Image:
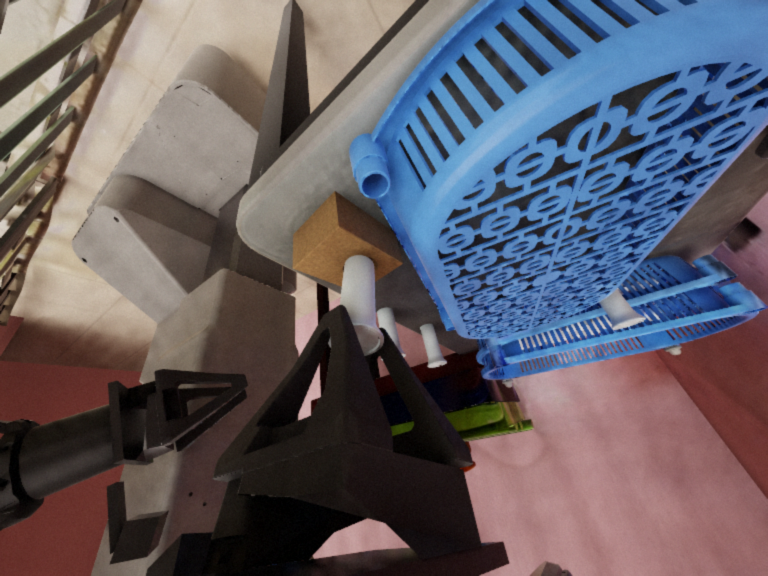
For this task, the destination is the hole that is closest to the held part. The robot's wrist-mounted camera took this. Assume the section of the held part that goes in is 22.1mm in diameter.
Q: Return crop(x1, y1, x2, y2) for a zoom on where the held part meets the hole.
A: crop(260, 170, 450, 360)
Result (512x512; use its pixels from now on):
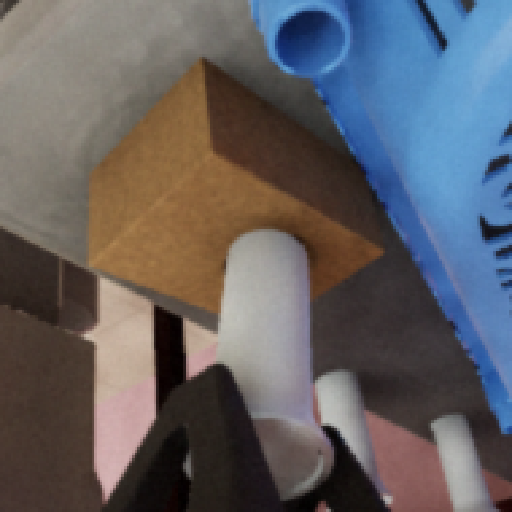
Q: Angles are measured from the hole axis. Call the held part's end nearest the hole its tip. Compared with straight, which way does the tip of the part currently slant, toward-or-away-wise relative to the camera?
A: Away from the camera
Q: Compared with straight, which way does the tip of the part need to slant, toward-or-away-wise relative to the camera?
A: Toward the camera
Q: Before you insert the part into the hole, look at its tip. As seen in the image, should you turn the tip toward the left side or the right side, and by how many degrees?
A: The left side, 7.0 degrees
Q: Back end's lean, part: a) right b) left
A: b
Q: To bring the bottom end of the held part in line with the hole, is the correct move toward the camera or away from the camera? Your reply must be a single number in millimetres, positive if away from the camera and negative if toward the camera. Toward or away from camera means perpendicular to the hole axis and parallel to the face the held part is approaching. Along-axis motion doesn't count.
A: 8.6
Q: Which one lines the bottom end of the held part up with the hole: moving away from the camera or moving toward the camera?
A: Away
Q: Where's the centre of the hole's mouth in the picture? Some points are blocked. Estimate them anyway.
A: (271, 264)
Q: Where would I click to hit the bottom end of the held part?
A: (267, 260)
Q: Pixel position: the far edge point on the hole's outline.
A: (275, 291)
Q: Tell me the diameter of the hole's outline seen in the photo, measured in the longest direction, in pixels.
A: 97 px
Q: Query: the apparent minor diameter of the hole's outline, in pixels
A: 58 px
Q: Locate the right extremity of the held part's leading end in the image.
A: (307, 257)
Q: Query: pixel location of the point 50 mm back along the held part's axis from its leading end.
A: (261, 403)
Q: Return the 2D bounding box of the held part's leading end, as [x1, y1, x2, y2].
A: [227, 228, 307, 290]
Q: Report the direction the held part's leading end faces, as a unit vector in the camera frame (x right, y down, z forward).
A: [-0.04, -0.70, 0.72]
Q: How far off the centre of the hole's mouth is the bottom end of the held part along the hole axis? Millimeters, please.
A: 4.7 mm
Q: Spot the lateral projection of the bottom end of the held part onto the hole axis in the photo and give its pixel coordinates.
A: (273, 277)
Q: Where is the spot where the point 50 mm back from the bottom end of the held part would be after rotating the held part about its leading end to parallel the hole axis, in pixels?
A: (293, 428)
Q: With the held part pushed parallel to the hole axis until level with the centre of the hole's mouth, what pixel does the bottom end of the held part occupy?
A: (265, 247)
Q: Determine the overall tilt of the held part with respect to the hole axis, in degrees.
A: 16.1°
